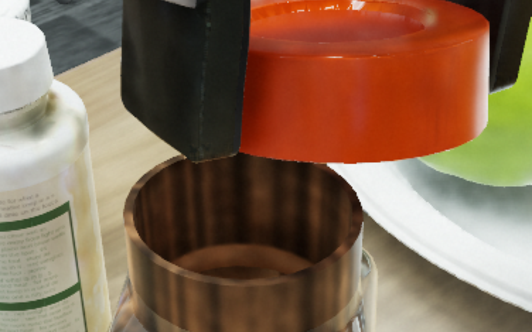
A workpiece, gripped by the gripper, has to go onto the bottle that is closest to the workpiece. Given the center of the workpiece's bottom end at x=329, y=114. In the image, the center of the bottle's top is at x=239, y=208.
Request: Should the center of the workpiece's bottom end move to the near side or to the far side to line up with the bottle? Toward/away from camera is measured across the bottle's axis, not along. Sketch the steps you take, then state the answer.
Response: Leading end at x=329, y=114, bottle at x=239, y=208
Gap along the axis ≈ 14.3 mm
Pushed straight on, it lands at x=327, y=188
Its miss has a component of 21.8 px to the far side
Scale that way ≈ 3.74 px/mm
Offset = 21.8 / 3.74 = 5.8 mm
Final answer: Near side
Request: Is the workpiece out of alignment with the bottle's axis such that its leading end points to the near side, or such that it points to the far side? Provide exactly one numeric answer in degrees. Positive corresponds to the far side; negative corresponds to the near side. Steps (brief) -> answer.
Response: Leading end at x=329, y=114
10 mm back along its center line: x=329, y=52
If it were straight, that would be at x=330, y=58
The difference has a component of 8.2 px to the far side
At about 3.27 px/mm, that's 8.2 / 3.27 = 2.5 mm
Its back end leans asin(2.5 / 10) = 14° that way, so its leading end points to the near side
Final answer: -14
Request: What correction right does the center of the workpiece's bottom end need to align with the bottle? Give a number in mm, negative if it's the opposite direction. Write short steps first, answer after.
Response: Leading end at x=329, y=114, bottle at x=239, y=208
Gap along the axis ≈ 14.3 mm
Pushed straight on, it lands at x=327, y=188
Its miss has a component of 88.5 px right
Scale that way ≈ 6.43 px/mm
Offset = 88.5 / 6.43 = 13.8 mm
Final answer: -13.8
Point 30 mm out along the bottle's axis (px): x=234, y=45
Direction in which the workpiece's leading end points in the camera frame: [0.08, 0.96, 0.28]
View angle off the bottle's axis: 53°
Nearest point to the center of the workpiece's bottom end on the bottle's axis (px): x=237, y=135
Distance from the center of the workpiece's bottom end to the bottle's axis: 14.9 mm
